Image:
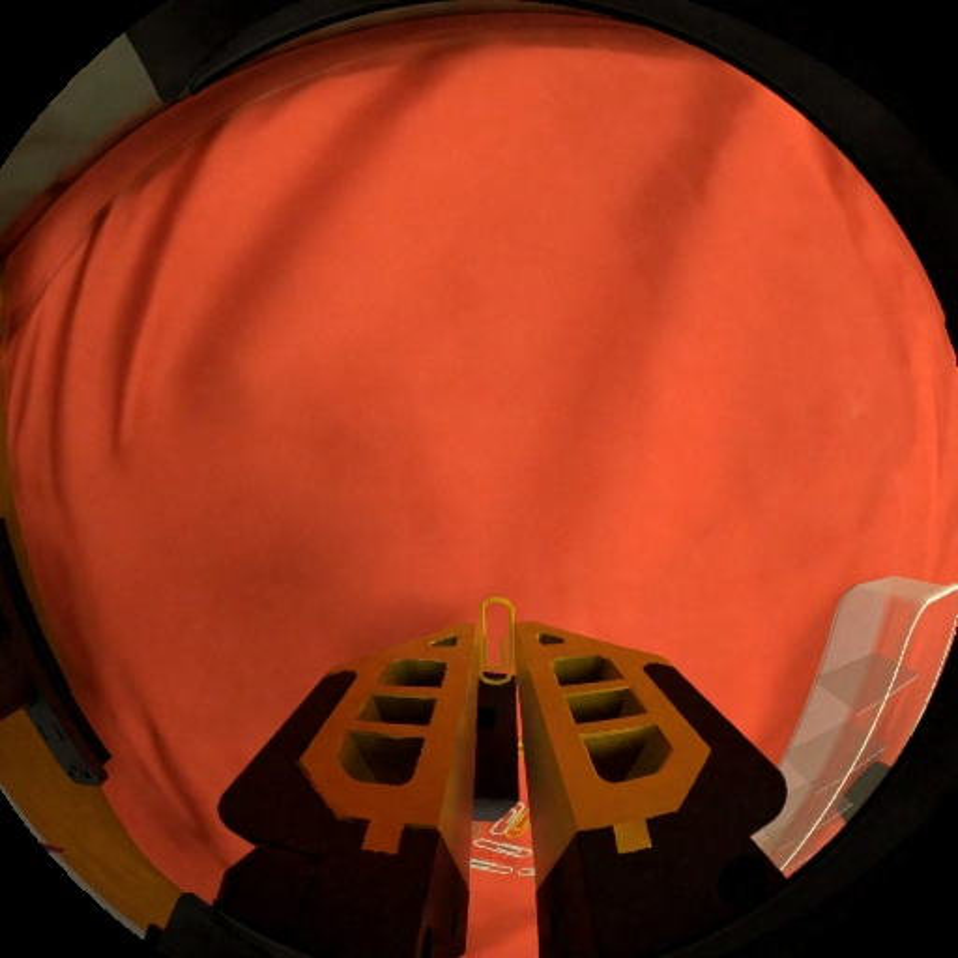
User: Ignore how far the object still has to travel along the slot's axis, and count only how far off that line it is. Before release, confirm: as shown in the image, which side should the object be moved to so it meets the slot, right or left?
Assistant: Left

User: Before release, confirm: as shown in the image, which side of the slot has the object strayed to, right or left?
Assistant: Right

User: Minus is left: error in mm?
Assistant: 3 mm

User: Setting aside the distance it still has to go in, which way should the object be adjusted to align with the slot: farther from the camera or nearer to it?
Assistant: Nearer

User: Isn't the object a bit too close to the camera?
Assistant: No

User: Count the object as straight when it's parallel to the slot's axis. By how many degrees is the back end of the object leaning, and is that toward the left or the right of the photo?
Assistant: 12°, toward the left.

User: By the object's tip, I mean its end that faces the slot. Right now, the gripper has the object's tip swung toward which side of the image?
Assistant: Right
